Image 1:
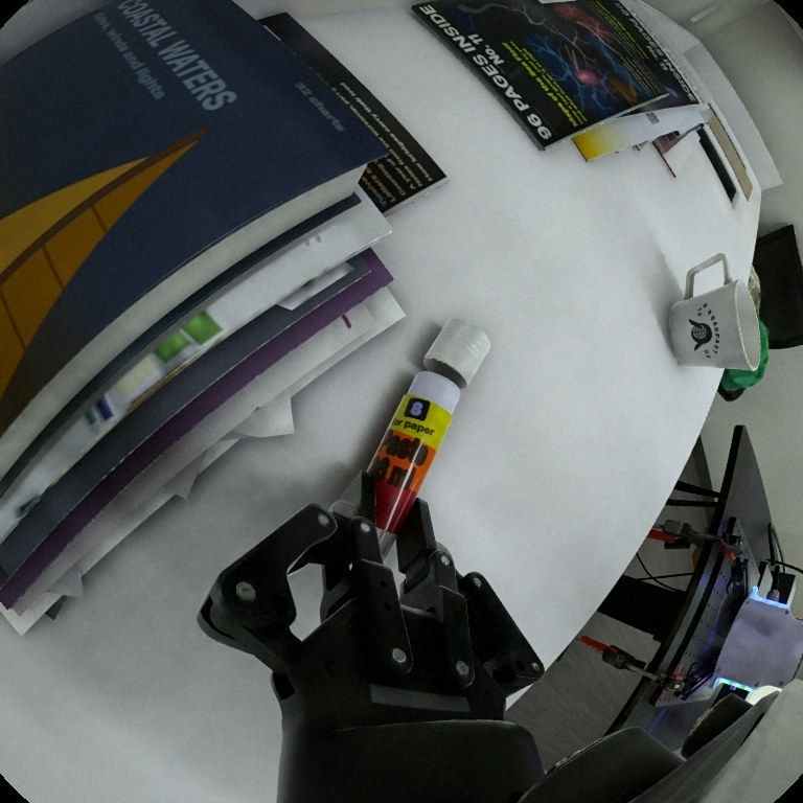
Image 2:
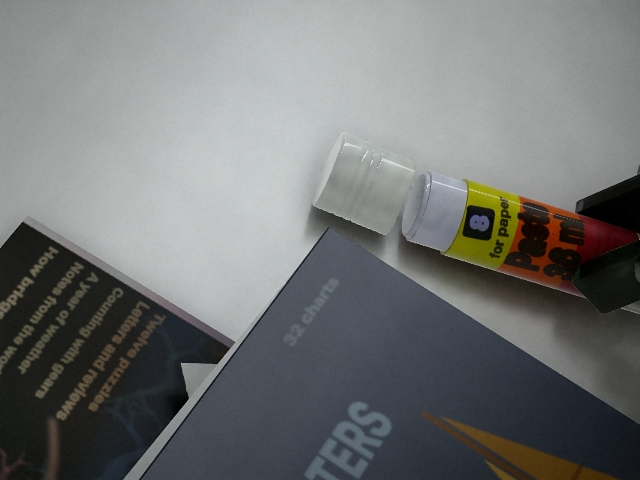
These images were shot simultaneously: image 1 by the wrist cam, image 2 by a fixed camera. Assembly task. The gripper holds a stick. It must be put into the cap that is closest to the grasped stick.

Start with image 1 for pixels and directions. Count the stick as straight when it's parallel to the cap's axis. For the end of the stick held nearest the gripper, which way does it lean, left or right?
right
